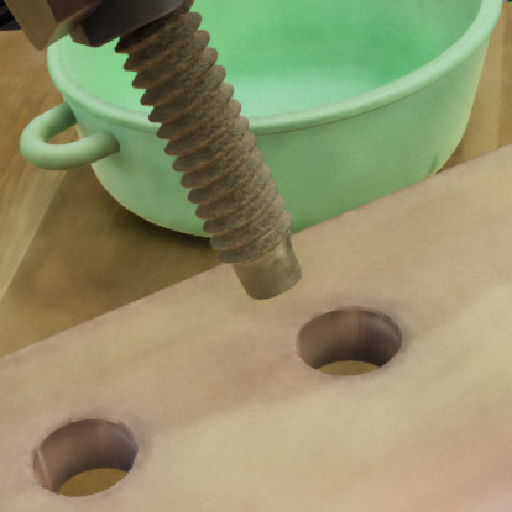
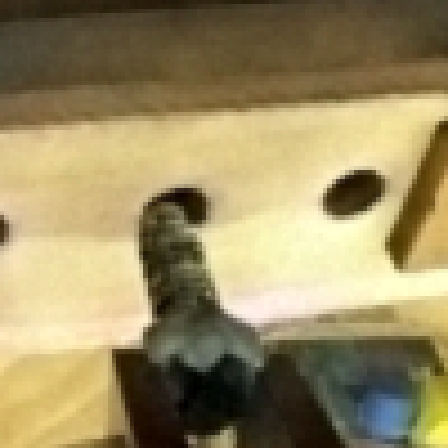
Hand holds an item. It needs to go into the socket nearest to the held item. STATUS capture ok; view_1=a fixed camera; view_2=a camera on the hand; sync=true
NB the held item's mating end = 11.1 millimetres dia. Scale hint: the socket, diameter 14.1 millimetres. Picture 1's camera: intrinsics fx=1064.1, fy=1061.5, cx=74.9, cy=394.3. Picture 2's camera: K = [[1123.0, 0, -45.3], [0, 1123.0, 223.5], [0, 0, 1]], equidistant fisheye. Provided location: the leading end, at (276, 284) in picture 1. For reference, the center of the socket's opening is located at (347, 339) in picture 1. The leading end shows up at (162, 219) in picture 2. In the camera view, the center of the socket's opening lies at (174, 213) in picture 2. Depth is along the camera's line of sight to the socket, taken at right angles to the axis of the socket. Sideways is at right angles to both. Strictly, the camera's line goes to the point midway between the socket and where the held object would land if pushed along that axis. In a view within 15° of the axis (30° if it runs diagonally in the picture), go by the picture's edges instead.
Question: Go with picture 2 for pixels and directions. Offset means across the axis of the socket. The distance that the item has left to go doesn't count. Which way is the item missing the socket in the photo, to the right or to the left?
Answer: It's missing it to the left.
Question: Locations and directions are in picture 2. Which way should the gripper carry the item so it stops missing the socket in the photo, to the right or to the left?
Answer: It should carry it to the right.
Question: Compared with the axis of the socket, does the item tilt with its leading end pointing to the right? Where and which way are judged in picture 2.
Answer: yes
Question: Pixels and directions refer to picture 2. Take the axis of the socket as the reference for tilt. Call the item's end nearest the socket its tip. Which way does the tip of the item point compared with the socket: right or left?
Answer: Right
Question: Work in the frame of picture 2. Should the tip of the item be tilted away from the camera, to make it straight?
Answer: No
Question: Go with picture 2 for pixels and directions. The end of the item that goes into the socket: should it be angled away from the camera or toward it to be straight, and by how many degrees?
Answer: Toward the camera, 21°
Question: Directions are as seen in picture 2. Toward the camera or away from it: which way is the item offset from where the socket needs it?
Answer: Toward
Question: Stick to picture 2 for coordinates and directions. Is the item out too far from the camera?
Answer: No
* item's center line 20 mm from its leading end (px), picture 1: (217, 161)
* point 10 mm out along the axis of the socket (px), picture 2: (189, 251)
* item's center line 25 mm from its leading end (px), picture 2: (181, 294)
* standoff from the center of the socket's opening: 7.8 mm
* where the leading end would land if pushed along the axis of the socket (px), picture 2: (151, 189)
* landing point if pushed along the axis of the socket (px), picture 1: (279, 326)
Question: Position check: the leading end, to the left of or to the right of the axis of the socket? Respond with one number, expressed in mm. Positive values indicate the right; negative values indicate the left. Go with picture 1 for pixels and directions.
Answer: -9.2
